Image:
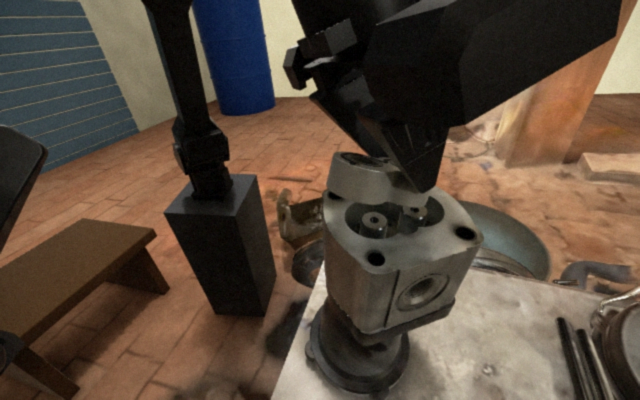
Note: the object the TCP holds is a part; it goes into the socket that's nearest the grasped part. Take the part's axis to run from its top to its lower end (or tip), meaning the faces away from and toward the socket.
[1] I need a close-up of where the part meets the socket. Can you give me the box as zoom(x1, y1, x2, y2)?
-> zoom(230, 30, 510, 310)
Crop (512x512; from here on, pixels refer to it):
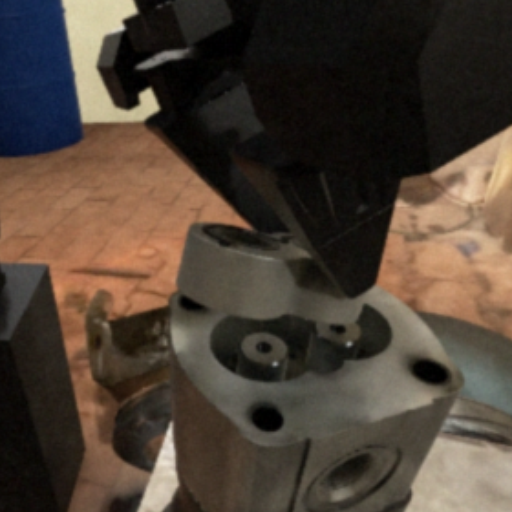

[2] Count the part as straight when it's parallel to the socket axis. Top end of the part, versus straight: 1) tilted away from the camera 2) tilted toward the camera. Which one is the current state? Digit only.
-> 1

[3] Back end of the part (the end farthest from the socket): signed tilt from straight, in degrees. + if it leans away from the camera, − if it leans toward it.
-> 19°

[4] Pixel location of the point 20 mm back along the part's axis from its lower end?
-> (284, 249)

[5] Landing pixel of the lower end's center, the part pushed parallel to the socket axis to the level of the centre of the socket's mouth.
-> (263, 331)

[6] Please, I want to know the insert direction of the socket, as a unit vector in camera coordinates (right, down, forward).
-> [0.02, 0.78, 0.62]

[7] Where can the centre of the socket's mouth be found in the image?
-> (300, 333)

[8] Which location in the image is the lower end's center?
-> (268, 299)

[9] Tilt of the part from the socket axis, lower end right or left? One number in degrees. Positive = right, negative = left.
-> -8

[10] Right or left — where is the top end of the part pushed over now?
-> It is pushed over to the right.

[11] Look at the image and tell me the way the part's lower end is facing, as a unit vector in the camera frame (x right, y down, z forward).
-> [-0.21, 0.90, 0.37]
